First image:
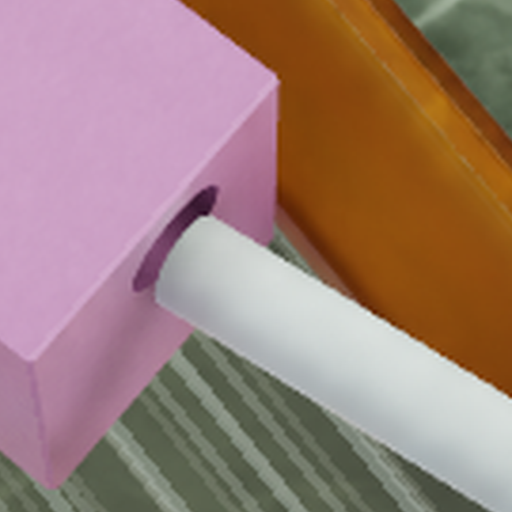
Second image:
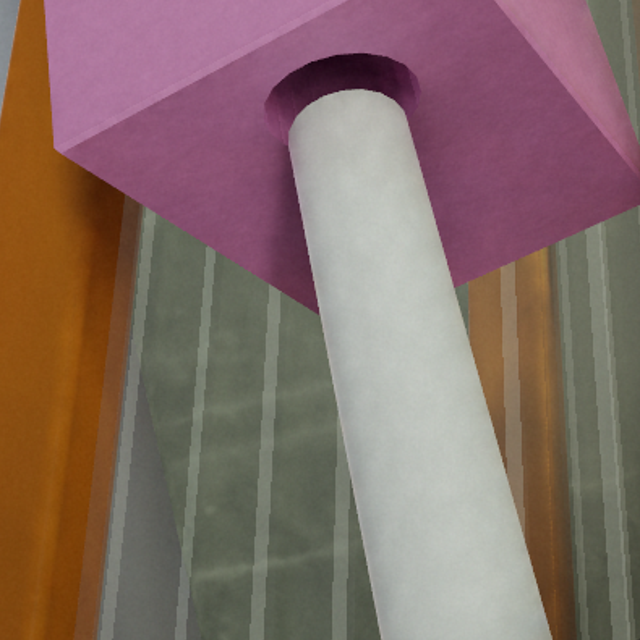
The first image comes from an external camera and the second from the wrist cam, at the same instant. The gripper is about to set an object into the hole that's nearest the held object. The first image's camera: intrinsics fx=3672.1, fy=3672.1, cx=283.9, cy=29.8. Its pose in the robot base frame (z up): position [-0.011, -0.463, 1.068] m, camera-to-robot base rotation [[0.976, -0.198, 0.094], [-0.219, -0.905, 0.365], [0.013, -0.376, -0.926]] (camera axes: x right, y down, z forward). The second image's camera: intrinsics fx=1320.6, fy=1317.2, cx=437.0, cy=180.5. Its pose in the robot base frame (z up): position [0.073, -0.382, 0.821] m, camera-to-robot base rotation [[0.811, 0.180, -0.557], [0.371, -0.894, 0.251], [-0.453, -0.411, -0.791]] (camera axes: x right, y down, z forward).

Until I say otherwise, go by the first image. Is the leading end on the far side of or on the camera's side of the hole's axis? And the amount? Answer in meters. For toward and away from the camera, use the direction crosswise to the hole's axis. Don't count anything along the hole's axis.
0.0012 m to the far side

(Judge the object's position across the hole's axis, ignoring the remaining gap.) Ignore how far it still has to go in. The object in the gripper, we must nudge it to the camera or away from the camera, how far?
To the camera, 1.2 mm.

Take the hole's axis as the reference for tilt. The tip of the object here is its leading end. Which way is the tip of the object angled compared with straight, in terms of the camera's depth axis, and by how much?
Away from the camera, 7°

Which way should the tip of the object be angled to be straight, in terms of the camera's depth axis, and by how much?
Toward the camera, 7°

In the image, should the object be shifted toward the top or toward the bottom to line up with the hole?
Toward the top

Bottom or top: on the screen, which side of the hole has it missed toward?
bottom

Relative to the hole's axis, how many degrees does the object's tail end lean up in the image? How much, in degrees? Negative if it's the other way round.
6

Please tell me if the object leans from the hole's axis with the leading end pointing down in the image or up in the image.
down
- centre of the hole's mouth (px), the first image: (175, 238)
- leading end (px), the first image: (185, 259)
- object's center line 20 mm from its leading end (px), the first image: (361, 368)
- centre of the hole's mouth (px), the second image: (342, 105)
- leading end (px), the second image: (348, 134)
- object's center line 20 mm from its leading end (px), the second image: (395, 334)
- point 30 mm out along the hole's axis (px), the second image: (420, 457)
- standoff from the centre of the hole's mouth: 0.0017 m
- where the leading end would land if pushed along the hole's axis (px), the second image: (344, 117)
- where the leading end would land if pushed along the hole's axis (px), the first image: (171, 248)
